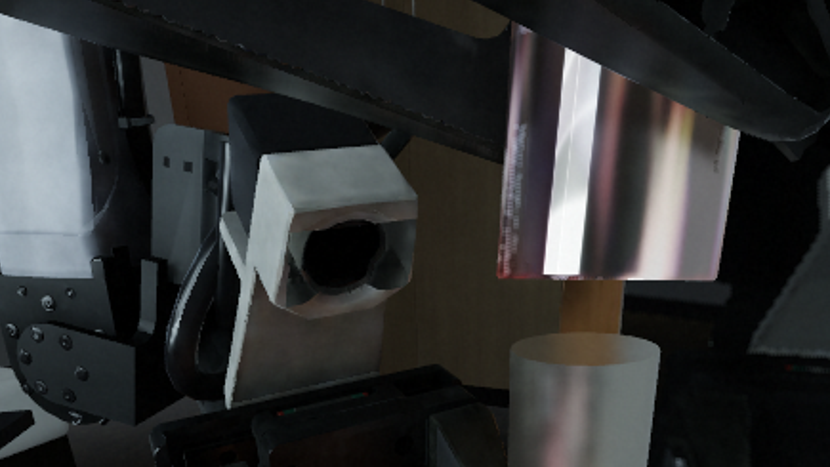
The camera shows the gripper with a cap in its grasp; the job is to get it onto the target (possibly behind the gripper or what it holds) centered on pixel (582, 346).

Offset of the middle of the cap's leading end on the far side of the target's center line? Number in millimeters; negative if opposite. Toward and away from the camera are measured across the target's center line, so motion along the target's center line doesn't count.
-6
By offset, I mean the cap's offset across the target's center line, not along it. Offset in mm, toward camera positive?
6 mm
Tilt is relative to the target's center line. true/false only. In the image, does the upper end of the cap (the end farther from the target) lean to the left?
false
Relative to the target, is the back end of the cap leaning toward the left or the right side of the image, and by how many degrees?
Toward the right side, 2 degrees
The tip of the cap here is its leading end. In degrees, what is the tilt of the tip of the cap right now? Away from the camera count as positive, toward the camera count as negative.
-8°
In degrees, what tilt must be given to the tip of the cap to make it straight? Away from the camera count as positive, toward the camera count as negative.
+8°
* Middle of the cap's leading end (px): (600, 279)
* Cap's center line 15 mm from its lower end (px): (616, 130)
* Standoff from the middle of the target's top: 9 mm
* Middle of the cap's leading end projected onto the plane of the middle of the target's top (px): (594, 359)
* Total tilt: 8°
